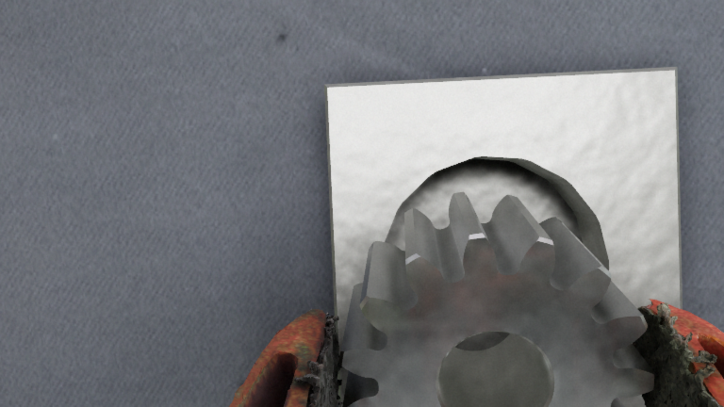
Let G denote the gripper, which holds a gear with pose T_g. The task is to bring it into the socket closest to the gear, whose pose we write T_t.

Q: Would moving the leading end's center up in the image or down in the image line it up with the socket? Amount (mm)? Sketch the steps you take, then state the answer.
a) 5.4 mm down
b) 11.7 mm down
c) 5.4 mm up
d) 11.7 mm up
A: Leading end at [473, 309], socket at [494, 268]
Gap along the axis ≈ 12.7 mm
Pushed straight in, it lands at [465, 295]
Its miss has a component of 27.5 px down in the image
Scale that way ≈ 5.14 px/mm
Offset = 27.5 / 5.14 = 5.4 mm
Final answer: c
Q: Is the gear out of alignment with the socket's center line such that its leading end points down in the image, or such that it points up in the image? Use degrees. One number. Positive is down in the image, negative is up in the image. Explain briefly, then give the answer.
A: Leading end at [473, 309]
20 mm back along its center line: [489, 366]
If it were straight, that would be at [491, 339]
The difference has a component of 27.2 px down in the image
At about 6.97 px/mm, that's 27.2 / 6.97 = 3.9 mm
Its rear end leans asin(3.9 / 20) = 11° that way, so its leading end points up in the image
Final answer: -11
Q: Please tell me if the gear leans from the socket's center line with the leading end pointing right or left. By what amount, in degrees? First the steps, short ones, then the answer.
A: Leading end at [473, 309]
20 mm back along its center line: [489, 366]
If it were straight, that would be at [491, 339]
The difference has a component of 1.6 px left
At about 7.12 px/mm, that's 1.6 / 7.12 = 0.2 mm
Its rear end leans asin(0.2 / 20) = 1° that way, so its leading end points right
Final answer: 1° right
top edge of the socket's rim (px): [495, 155]
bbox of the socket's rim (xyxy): [382, 157, 608, 380]
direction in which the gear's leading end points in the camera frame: [0.06, -0.24, 0.97]
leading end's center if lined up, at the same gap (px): [505, 279]
